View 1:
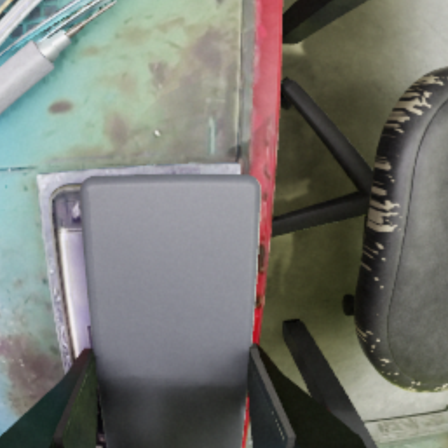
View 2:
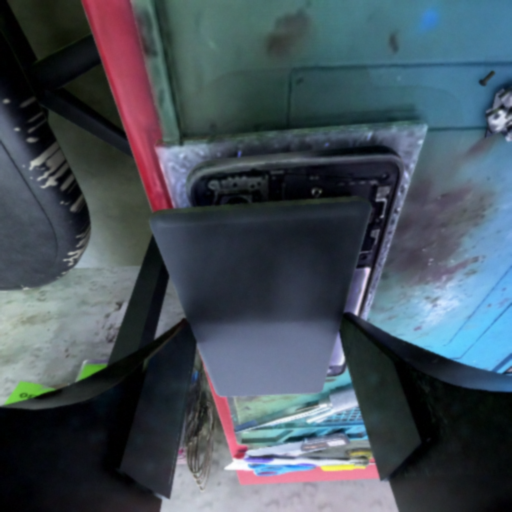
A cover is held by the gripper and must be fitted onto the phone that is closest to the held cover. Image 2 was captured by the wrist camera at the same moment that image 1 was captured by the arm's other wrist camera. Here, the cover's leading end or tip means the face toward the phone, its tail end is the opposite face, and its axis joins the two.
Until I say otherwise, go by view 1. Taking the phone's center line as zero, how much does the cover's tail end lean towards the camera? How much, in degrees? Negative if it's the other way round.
1

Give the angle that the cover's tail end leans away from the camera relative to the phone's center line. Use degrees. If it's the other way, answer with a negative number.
-1

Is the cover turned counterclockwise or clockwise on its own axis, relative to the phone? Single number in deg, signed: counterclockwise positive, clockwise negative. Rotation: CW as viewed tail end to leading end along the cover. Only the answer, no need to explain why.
-1

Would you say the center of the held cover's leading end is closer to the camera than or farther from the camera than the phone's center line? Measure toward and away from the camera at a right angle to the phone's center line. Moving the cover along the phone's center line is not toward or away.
Farther

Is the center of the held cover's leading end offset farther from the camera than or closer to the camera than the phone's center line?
Farther

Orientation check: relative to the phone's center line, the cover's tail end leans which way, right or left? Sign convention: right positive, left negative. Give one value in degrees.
1

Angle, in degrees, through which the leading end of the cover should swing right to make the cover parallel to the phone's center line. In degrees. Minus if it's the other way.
1

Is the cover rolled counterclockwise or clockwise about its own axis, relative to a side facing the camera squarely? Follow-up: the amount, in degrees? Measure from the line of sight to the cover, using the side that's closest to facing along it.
Clockwise, 1°

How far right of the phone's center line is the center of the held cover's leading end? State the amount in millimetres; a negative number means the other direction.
16.0

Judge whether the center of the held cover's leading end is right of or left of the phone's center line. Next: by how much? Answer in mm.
Right, 16.0 mm
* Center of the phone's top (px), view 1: [139, 324]
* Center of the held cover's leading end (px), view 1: [172, 349]
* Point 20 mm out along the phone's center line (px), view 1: [135, 346]
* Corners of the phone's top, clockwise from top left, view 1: [56, 230], [212, 224], [210, 401], [82, 402]
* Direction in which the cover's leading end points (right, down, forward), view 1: [-0.05, -0.35, 0.94]
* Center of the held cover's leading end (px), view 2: [265, 331]
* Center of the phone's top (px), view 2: [293, 331]
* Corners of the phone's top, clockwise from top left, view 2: [218, 279], [373, 267], [344, 366], [241, 373]
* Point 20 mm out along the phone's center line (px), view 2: [299, 367]
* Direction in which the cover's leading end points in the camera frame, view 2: [-0.02, -0.71, 0.71]
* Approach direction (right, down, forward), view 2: [-0.04, -0.69, 0.72]
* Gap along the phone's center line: 5.8 mm
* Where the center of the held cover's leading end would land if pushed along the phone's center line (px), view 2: [264, 322]
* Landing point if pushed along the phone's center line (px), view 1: [172, 343]

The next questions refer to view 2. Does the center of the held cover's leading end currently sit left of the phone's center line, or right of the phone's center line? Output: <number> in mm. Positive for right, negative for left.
-14.5
